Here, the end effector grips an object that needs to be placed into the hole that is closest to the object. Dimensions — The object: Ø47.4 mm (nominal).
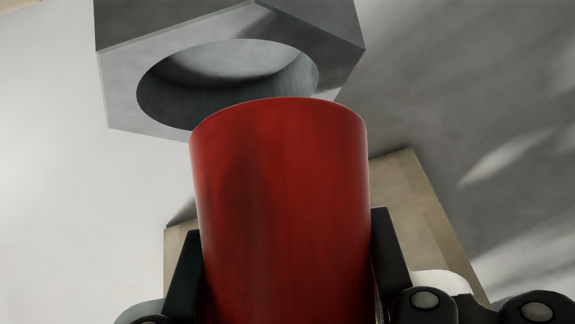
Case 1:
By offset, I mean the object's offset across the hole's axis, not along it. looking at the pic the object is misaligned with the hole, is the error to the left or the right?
to the right
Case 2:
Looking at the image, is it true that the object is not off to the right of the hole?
No
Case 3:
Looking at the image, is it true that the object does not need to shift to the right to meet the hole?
Yes
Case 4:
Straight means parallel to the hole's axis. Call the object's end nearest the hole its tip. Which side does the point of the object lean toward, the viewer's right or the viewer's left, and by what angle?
The viewer's right, 4°
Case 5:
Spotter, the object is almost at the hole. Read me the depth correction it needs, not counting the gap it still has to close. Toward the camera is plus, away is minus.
-7.8 mm
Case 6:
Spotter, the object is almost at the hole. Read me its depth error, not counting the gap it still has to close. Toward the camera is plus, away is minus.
+7.8 mm
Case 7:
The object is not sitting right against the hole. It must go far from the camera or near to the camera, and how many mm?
Far from the camera, by 7.8 mm.
